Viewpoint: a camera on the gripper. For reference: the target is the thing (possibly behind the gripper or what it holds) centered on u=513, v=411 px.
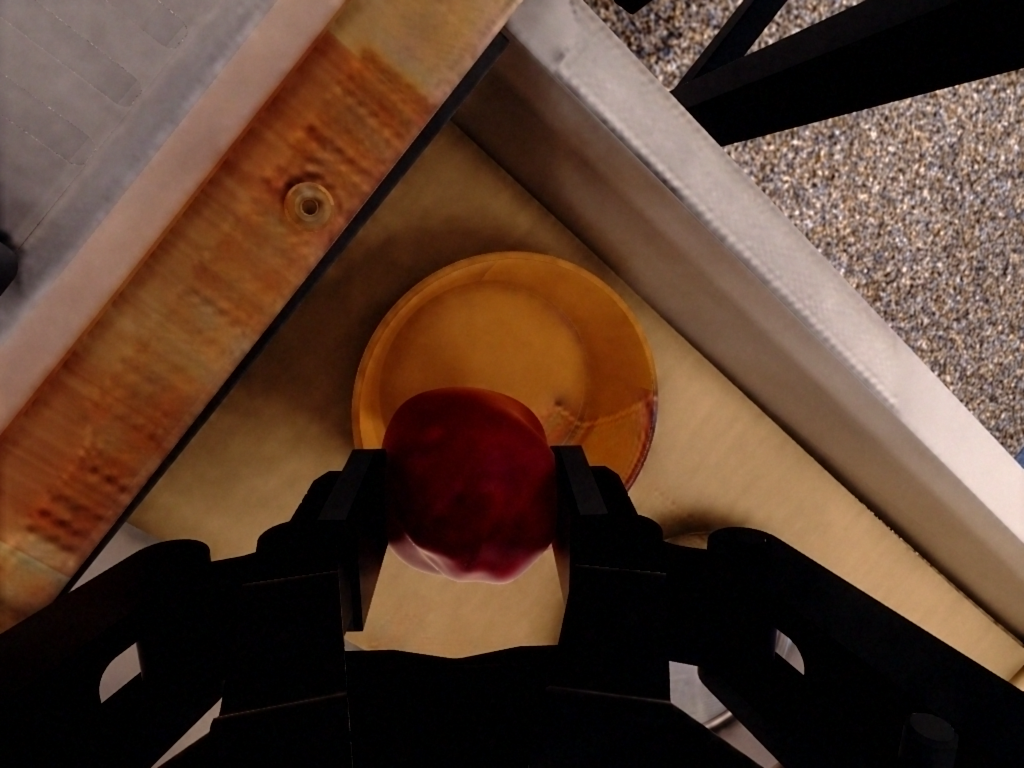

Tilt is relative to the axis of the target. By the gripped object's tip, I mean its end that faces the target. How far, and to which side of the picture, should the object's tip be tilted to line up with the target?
4° to the left

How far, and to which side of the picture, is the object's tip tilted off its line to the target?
4° to the right

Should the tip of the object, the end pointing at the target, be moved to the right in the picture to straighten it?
No

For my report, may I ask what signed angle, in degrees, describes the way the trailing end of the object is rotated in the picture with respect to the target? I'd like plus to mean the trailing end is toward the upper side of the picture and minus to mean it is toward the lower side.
-3°

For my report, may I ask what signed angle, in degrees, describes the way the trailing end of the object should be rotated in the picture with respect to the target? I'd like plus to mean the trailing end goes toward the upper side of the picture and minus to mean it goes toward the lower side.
+3°

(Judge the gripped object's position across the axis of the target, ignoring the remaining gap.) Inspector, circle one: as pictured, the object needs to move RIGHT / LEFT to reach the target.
Right

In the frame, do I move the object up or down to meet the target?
up

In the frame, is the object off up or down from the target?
down
